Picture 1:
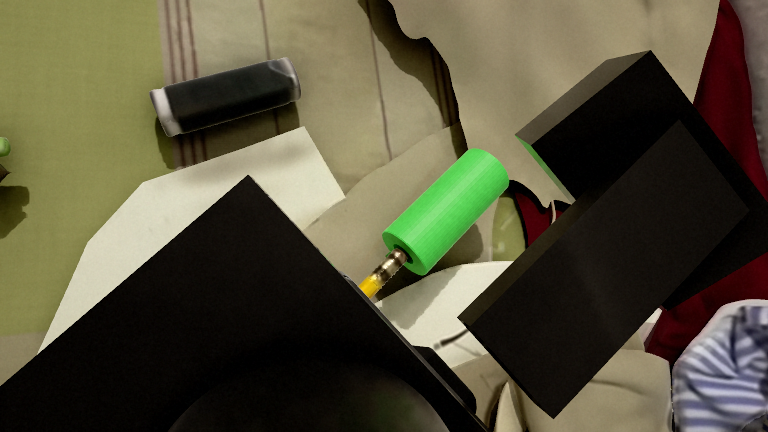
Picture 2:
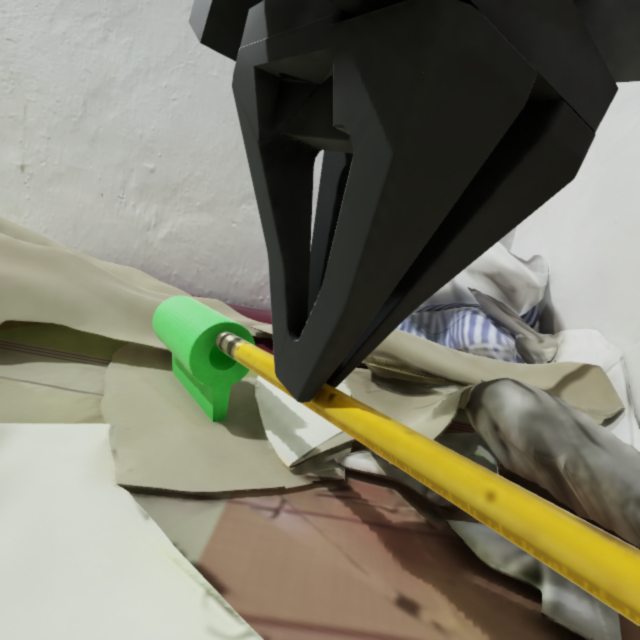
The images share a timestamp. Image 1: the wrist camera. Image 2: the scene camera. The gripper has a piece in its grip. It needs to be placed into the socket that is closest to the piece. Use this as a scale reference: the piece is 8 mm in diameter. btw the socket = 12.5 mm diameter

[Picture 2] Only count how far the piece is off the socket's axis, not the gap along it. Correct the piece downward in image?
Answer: Yes

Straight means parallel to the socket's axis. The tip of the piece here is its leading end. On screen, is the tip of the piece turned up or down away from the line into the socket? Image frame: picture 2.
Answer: down

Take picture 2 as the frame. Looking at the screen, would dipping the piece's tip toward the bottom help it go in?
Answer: No

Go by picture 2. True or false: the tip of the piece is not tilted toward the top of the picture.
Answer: True
